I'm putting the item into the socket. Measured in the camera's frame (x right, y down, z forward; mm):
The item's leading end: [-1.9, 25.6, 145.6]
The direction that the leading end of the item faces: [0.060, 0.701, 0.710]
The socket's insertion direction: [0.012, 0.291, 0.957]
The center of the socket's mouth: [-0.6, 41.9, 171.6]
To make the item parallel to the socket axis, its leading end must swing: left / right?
Left
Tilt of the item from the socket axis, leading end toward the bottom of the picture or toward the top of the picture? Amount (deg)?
Down, 28°
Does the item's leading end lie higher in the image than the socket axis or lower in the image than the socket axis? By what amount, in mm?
Higher, 8 mm
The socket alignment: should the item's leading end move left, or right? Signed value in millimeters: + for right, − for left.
1
